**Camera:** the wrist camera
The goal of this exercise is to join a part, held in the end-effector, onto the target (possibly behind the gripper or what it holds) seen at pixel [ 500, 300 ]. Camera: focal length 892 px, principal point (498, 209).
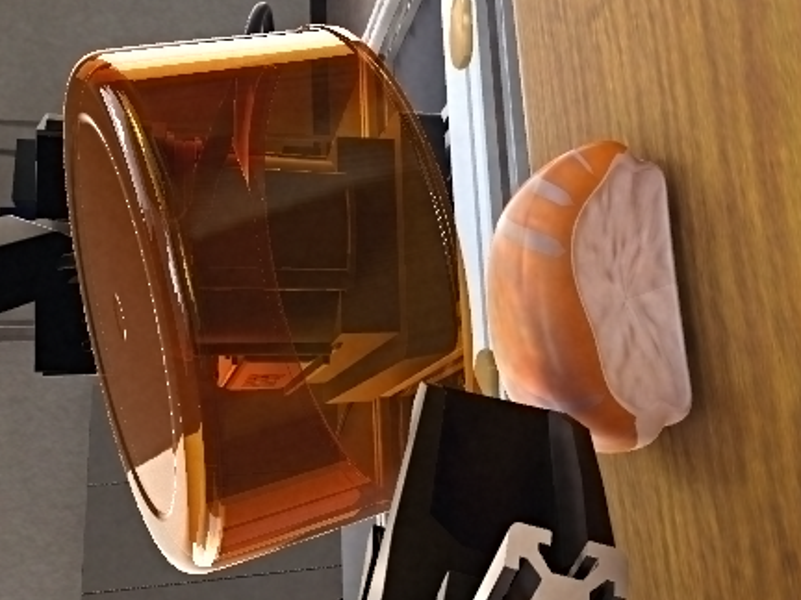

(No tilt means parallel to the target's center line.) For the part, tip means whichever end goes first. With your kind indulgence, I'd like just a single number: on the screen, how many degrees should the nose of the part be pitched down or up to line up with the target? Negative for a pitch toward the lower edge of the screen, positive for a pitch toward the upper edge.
-12°
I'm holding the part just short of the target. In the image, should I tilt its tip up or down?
Down
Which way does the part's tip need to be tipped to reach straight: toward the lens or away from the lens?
Toward the lens, by 13°.
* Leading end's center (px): (346, 267)
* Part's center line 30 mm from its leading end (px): (173, 305)
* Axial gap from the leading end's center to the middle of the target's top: 29.0 mm
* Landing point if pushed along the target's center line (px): (500, 267)
